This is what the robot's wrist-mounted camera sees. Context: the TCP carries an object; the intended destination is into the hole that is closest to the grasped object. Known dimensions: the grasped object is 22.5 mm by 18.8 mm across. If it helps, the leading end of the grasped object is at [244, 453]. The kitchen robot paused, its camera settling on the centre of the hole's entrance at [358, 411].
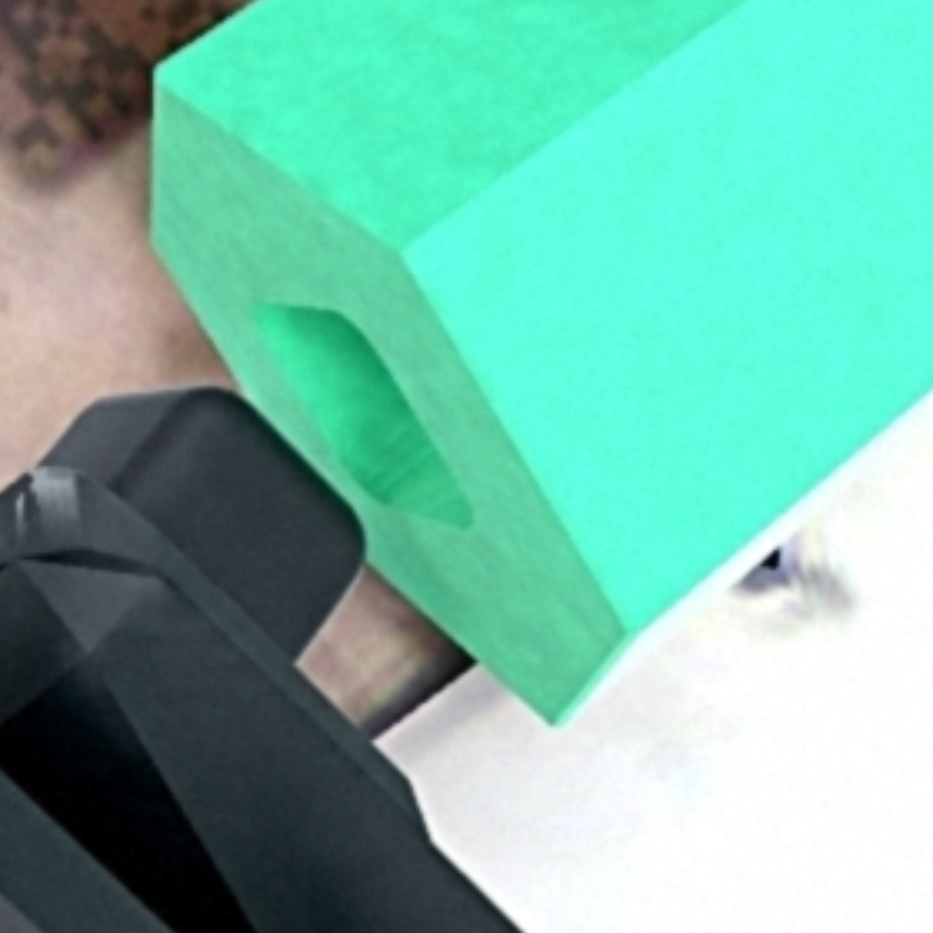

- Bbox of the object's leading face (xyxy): [106, 366, 394, 531]
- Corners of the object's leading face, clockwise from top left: [106, 381], [234, 366], [394, 531], [252, 529]
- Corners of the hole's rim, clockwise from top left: [239, 299], [353, 312], [490, 537], [362, 497]
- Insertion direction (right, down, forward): [0.78, -0.54, 0.31]
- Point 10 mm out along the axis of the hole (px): [256, 488]
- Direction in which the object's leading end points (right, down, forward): [0.58, -0.69, 0.44]
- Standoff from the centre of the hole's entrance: 10.3 mm
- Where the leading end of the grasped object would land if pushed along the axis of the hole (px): [352, 373]
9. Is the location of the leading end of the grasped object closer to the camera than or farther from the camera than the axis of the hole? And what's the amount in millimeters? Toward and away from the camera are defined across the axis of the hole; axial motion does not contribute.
5.0 mm closer
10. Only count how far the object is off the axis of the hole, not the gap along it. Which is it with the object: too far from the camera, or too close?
Too close to the camera, 5.0 mm.
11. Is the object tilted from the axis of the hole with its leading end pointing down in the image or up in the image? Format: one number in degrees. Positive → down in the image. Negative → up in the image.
-15
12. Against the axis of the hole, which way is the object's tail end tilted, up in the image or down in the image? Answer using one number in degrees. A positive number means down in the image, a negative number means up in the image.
15
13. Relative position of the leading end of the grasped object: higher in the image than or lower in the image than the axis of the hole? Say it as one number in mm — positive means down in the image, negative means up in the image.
-2.6
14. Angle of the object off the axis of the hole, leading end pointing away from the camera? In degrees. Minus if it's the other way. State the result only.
7
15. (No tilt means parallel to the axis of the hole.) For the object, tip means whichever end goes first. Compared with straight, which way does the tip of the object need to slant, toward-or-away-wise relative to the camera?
Toward the camera
